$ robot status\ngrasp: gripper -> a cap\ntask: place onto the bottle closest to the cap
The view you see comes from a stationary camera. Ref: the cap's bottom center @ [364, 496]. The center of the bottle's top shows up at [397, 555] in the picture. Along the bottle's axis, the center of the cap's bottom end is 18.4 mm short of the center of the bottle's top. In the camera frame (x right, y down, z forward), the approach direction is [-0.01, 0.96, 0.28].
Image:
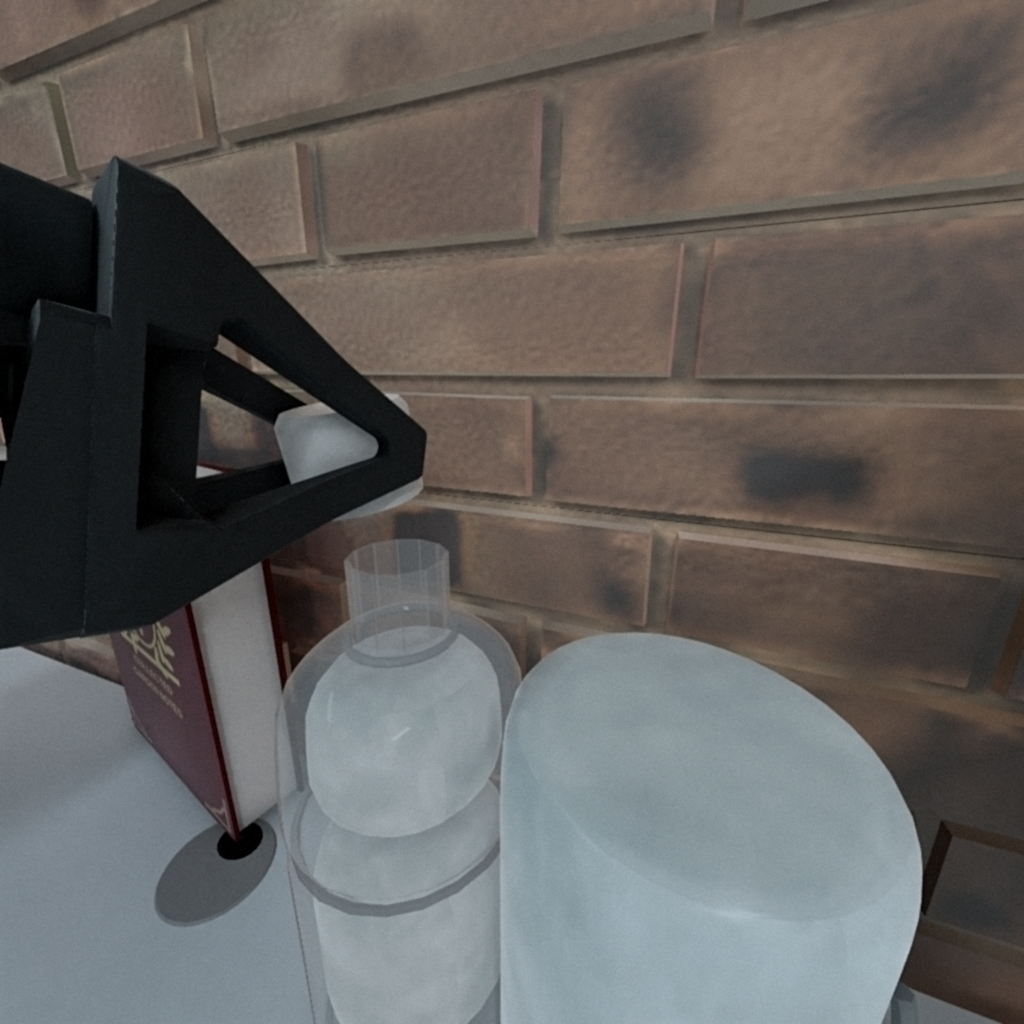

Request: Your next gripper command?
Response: Tilt the cap's upper end 9° right and 4° away from the camera, pivoting on its bottom. Shift the cap 8.9 mm right and 7.5 mm towards the camera. Then slide it straight on.
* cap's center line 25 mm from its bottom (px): [343, 418]
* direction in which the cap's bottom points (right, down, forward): [0.12, 0.91, 0.39]
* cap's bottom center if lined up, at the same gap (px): [393, 500]
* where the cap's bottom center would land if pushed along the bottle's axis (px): [368, 550]
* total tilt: 10°
